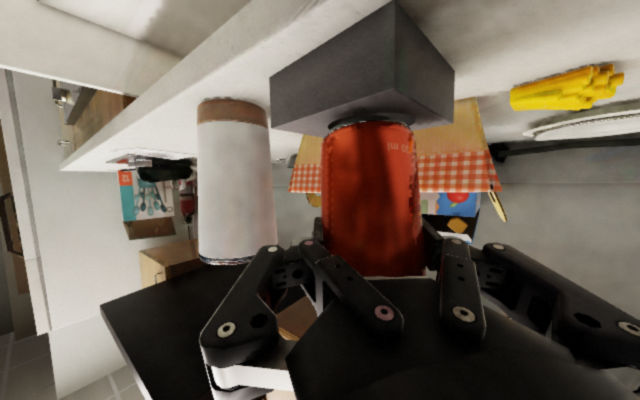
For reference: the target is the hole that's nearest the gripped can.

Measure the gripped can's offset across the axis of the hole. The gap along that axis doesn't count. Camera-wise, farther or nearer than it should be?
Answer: Nearer

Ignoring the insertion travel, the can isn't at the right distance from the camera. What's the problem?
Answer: It's too close to the camera.

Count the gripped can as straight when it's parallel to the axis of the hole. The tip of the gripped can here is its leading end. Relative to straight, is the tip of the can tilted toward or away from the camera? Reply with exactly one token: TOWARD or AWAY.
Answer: AWAY

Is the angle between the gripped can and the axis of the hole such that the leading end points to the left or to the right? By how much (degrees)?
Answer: Left, 2°

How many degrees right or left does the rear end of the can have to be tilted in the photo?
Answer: 2° left.
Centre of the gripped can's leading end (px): (365, 133)
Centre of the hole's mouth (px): (370, 125)
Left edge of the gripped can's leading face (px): (328, 137)
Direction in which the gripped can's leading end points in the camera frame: [-0.02, -0.99, 0.15]
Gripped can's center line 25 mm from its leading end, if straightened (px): (365, 168)
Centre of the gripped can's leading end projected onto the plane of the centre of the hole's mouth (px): (365, 120)
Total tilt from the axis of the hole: 13°
